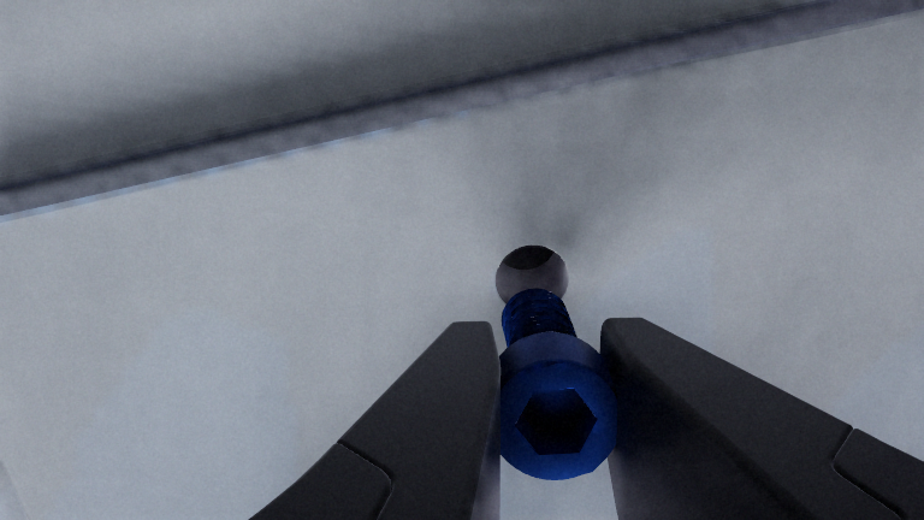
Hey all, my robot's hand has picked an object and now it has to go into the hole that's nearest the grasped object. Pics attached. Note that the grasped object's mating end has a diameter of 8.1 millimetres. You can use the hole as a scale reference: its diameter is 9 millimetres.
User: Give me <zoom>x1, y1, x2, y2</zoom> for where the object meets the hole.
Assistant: <zoom>360, 180, 700, 520</zoom>
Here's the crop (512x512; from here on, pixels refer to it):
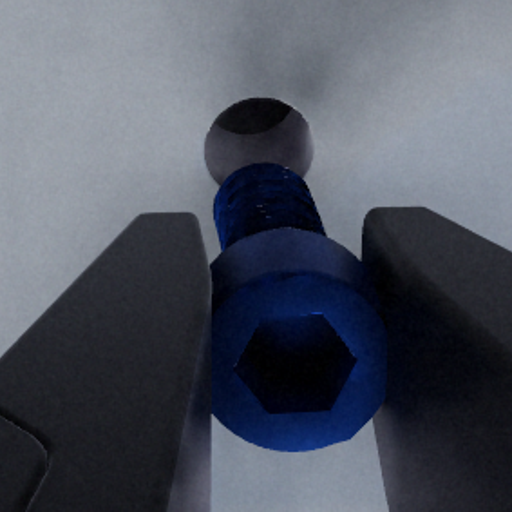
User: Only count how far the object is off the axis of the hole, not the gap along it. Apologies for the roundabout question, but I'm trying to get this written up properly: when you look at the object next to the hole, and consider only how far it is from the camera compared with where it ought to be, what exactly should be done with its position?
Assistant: Move it closer to the camera
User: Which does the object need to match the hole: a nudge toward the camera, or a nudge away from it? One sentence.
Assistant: It needs a nudge toward the camera.
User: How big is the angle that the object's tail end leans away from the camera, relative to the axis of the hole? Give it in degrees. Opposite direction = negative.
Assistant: -5
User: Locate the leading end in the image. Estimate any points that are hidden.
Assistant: (263, 207)
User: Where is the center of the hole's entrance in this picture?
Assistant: (259, 149)
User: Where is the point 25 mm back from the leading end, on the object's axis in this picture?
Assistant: (291, 342)
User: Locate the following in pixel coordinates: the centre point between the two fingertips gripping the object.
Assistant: (261, 285)
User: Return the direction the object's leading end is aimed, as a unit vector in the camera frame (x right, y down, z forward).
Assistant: [-0.01, -0.29, 0.96]
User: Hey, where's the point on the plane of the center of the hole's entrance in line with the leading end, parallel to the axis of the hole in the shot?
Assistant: (256, 167)
